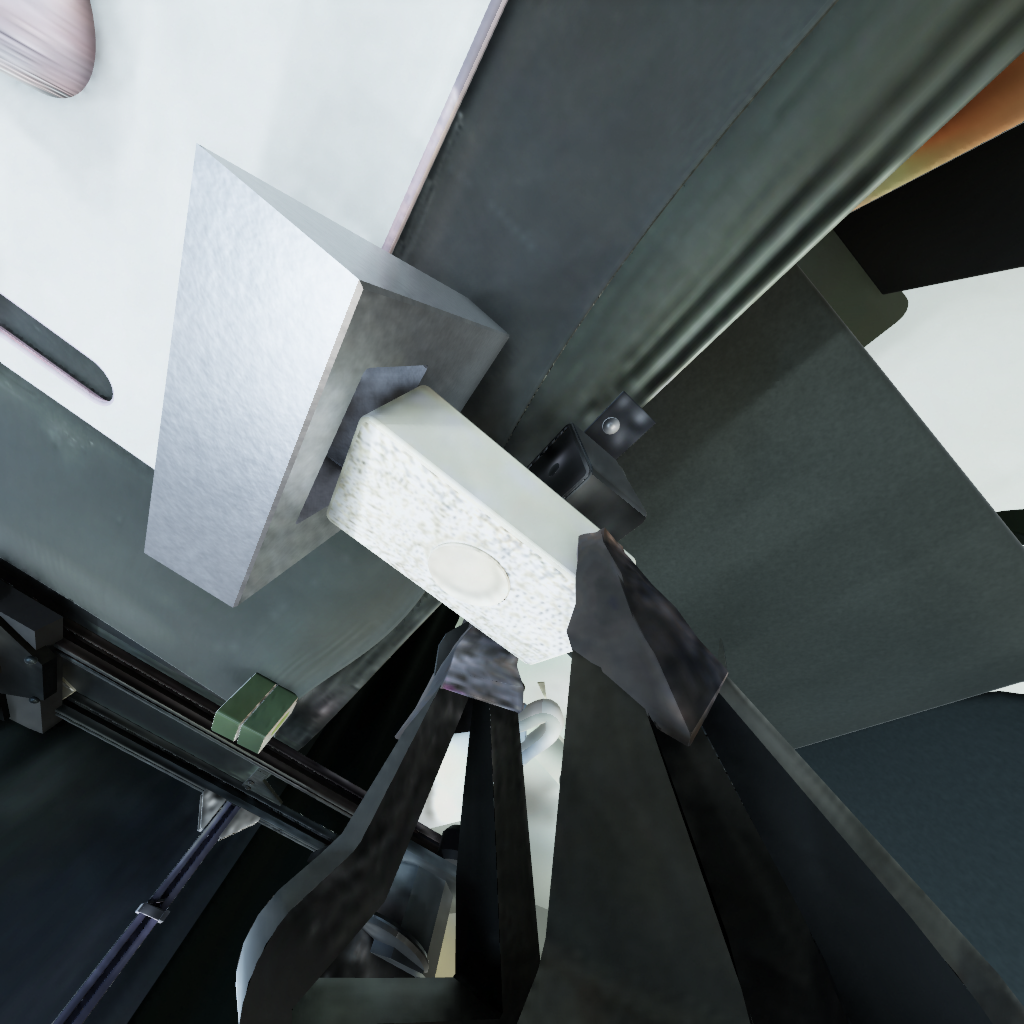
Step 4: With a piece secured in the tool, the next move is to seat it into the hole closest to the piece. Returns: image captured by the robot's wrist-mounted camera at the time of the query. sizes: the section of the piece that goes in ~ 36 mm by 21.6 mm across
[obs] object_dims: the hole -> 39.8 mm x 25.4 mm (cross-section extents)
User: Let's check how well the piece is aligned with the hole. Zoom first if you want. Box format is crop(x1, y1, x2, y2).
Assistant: crop(110, 300, 620, 810)
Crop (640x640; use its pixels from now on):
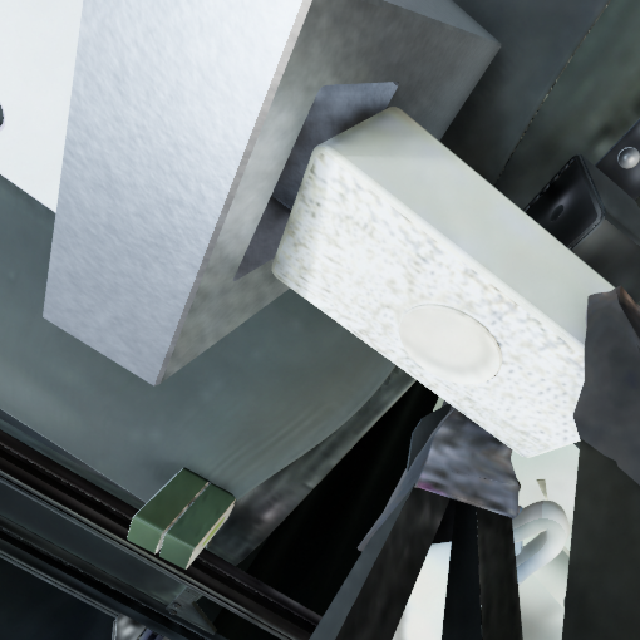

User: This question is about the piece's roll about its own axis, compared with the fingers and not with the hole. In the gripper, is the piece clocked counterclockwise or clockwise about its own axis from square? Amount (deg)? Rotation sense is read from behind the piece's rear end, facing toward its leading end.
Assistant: 1° counterclockwise

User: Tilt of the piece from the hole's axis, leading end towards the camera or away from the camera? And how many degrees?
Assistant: 1° towards

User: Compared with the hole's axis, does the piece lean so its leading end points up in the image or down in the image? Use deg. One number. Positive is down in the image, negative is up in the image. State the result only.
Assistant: 0

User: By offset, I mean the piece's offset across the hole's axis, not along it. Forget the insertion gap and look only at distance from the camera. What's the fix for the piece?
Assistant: Move it toward the camera.

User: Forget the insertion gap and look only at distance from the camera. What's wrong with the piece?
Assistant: Too far from the camera.

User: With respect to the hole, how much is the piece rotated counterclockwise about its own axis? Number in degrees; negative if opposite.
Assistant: 13

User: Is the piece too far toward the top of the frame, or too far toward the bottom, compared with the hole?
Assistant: Too far toward the bottom

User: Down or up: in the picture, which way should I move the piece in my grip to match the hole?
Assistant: up

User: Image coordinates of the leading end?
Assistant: (327, 189)

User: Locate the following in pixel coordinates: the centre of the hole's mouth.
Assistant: (318, 179)

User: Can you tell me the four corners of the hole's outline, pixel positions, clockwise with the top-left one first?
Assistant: (320, 85), (400, 81), (317, 231), (231, 283)

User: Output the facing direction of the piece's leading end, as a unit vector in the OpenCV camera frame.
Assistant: [-0.77, -0.61, -0.17]

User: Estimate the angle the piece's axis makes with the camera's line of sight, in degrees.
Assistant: 75

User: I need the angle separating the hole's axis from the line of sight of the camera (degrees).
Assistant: 71

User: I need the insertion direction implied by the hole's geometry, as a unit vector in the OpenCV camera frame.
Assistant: [-0.78, -0.61, -0.14]

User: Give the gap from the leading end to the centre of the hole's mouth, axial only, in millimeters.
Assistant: 1

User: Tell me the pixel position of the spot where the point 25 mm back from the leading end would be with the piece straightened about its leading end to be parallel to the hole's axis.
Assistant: (434, 270)

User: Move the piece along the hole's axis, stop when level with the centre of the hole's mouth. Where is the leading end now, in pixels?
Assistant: (320, 185)

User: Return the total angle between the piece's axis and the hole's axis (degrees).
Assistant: 1
